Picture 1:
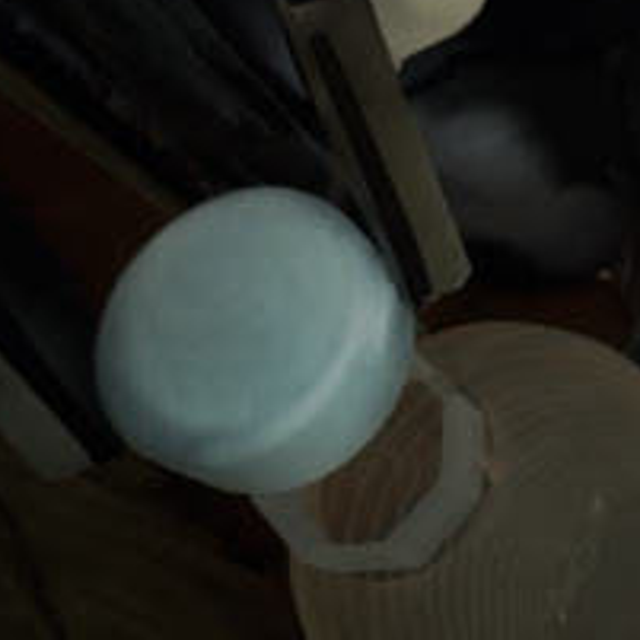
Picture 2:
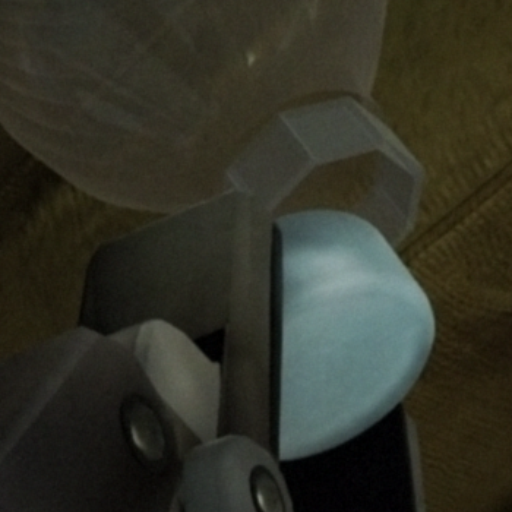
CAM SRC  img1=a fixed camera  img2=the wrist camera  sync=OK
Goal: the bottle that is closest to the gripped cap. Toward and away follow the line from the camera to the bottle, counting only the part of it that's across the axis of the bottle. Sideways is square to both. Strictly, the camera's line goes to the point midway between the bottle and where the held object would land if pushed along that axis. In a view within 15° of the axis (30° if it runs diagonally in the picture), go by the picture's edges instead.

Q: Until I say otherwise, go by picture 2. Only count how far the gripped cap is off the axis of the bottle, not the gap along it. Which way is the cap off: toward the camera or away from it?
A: Away from the camera, 1.6 mm.
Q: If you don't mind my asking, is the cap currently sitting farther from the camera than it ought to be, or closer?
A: farther
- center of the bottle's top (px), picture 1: (353, 446)
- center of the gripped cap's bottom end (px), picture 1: (286, 356)
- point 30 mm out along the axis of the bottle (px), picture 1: (199, 358)
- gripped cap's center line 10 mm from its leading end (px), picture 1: (239, 323)
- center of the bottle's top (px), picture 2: (338, 223)
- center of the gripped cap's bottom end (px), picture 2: (280, 306)
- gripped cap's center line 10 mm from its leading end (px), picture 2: (315, 362)
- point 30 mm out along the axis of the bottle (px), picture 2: (464, 395)
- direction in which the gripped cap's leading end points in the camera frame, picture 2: [-0.41, -0.69, 0.60]
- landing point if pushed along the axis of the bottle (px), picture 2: (266, 284)
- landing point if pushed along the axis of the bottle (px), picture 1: (304, 367)
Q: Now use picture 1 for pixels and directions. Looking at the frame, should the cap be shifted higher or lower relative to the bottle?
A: Lower
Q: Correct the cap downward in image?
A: Yes
